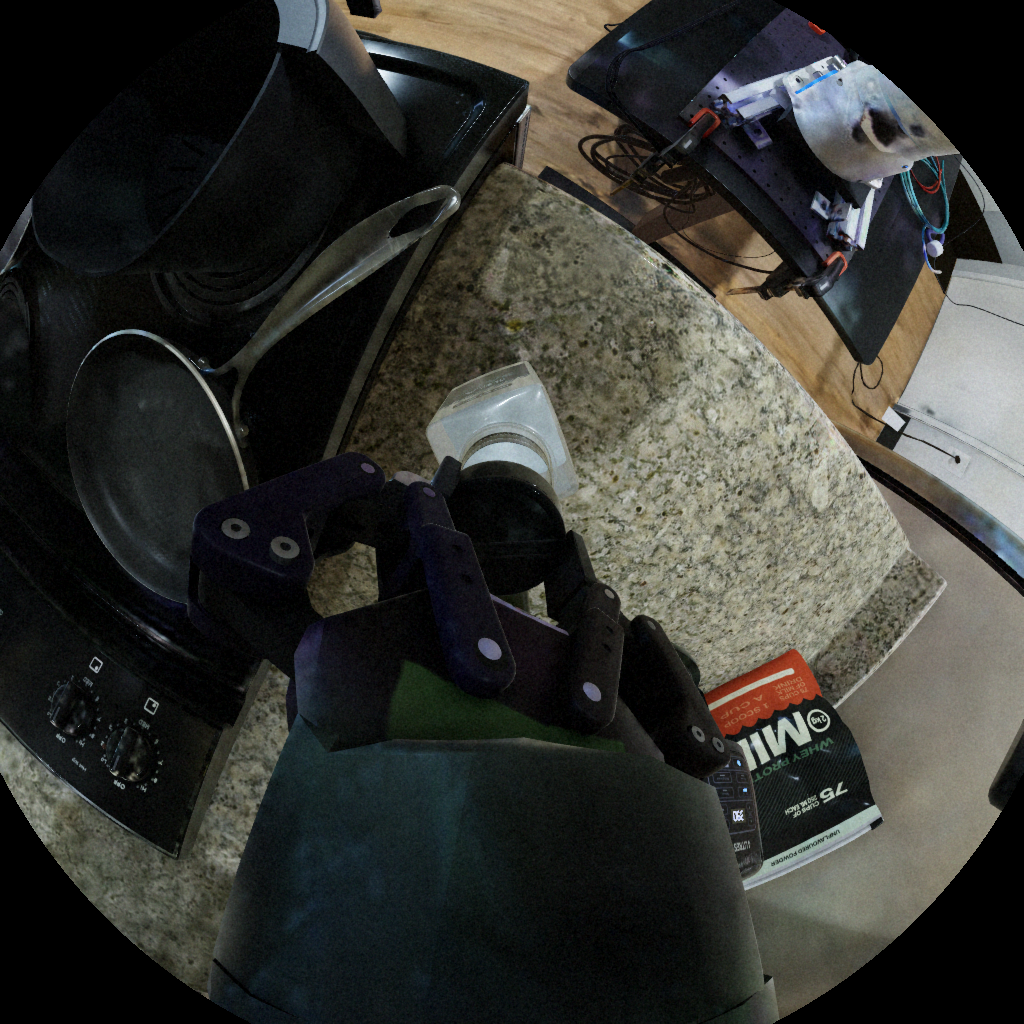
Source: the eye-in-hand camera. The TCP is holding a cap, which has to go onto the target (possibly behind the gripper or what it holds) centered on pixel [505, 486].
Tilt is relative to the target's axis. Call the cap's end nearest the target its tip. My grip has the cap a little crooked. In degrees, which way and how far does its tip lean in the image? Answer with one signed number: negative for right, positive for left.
-3°
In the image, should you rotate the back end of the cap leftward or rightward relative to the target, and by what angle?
Rightward, 3°
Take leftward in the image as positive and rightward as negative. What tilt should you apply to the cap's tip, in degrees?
3°
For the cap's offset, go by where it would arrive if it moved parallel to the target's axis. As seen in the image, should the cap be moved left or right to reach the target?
Right
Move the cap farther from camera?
No
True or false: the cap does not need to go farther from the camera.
True
